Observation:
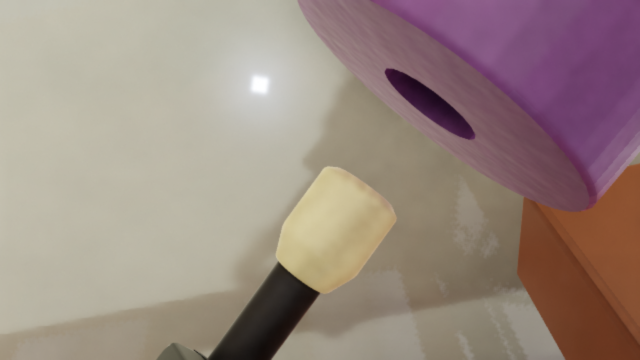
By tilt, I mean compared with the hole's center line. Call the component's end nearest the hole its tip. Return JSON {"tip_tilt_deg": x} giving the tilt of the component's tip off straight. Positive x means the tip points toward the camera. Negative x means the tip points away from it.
{"tip_tilt_deg": -5}
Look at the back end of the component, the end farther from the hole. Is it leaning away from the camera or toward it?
Toward it
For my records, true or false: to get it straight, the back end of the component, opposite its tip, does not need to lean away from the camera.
False
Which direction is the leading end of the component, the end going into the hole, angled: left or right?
left
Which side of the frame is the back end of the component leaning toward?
Right
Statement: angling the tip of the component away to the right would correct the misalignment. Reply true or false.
true
